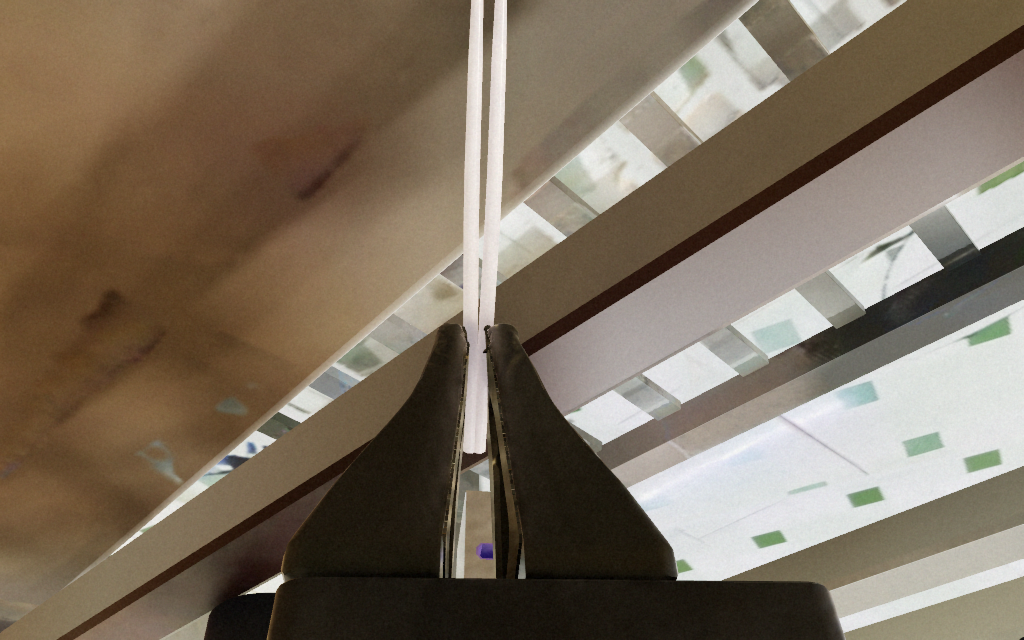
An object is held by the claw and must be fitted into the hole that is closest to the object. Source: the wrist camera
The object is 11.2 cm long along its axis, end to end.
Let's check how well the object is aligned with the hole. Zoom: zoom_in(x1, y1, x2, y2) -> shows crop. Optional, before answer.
zoom_in(280, 290, 580, 590)
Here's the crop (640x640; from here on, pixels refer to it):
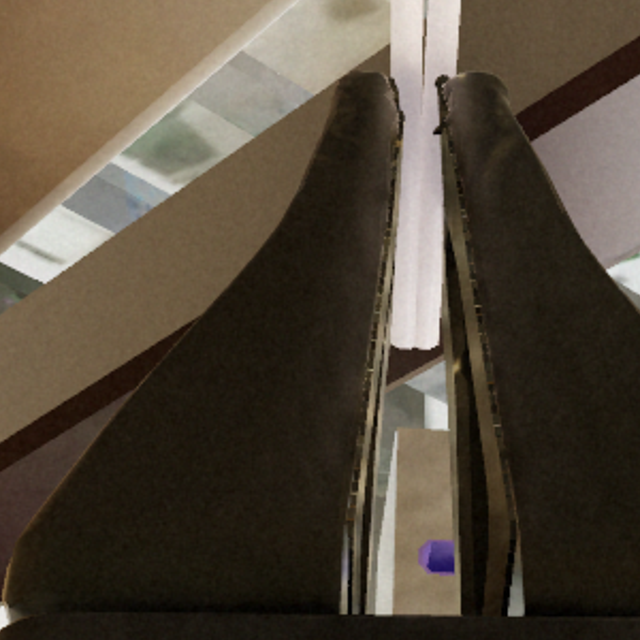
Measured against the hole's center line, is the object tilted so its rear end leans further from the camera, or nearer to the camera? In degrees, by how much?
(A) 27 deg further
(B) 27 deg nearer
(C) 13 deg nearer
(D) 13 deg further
A
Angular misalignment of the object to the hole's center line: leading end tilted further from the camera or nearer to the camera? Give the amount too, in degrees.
27 deg nearer
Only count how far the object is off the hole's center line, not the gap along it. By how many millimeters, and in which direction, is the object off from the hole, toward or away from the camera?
1.5 mm toward the camera
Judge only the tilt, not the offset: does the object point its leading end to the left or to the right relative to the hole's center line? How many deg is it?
7 deg right
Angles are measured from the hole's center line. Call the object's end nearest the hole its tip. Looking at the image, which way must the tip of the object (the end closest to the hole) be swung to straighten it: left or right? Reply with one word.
left
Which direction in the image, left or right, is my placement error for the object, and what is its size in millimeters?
Left, 8.3 mm
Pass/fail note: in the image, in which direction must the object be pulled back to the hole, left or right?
Right
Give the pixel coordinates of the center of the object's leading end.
[414, 341]
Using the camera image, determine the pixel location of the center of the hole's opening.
[451, 557]
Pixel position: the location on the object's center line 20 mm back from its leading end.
[420, 162]
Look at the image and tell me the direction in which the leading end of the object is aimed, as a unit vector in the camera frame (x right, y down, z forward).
[-0.04, 0.93, 0.35]
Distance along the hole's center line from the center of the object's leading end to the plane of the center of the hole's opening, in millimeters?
47.6 mm
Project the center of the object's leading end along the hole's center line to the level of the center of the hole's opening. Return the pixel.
[382, 557]
